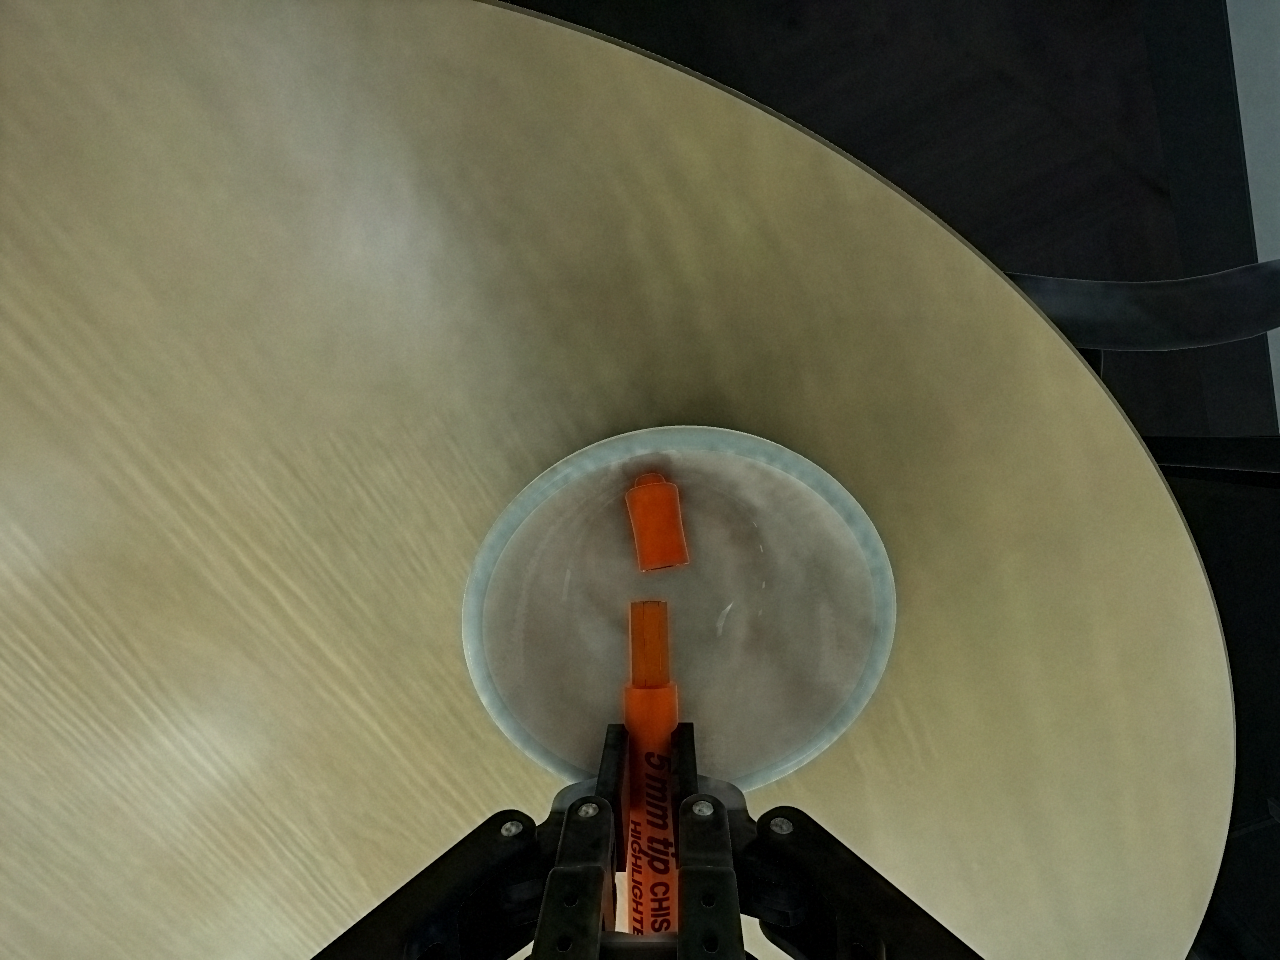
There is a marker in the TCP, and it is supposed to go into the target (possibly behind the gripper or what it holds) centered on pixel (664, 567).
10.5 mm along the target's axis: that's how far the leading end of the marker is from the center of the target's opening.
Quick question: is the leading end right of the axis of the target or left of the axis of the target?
Left

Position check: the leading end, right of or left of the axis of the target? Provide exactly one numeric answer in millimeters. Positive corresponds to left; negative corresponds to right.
7.9

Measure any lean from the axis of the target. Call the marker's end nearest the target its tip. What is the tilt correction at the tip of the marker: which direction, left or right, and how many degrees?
Left, 8°

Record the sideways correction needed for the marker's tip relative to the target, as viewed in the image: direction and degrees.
Left, 8°
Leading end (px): [647, 601]
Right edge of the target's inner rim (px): [686, 563]
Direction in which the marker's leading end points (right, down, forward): [-0.03, -0.98, 0.19]
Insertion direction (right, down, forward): [-0.17, -0.97, 0.19]
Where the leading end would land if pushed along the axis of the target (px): [642, 571]
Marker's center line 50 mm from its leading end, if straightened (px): [673, 756]
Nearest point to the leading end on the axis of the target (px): [670, 597]
